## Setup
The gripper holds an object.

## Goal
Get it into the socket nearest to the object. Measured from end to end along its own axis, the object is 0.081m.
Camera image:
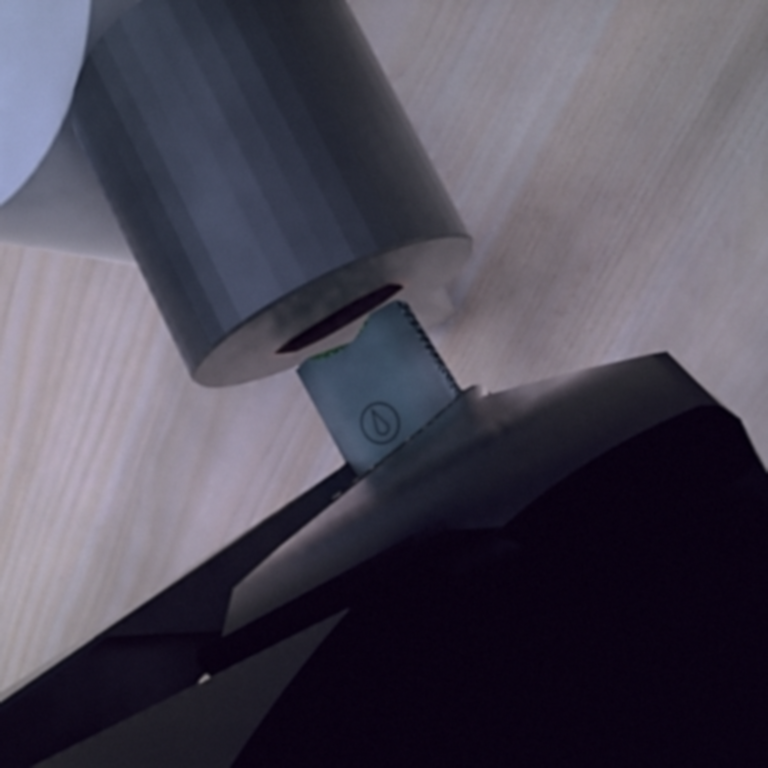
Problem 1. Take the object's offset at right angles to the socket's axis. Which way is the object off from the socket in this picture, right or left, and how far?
Right, 1 mm

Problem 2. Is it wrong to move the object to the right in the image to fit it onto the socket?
Yes

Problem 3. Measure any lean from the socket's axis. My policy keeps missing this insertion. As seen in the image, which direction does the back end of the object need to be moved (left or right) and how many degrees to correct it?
Left, 3 degrees

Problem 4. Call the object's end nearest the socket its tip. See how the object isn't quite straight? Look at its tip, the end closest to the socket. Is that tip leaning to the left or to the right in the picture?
Left

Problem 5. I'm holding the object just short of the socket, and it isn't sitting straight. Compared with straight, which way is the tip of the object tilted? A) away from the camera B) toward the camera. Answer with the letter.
A

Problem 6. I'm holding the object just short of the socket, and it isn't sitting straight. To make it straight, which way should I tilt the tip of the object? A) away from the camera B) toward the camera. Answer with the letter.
B

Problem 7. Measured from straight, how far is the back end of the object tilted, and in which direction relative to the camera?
4°, toward the camera
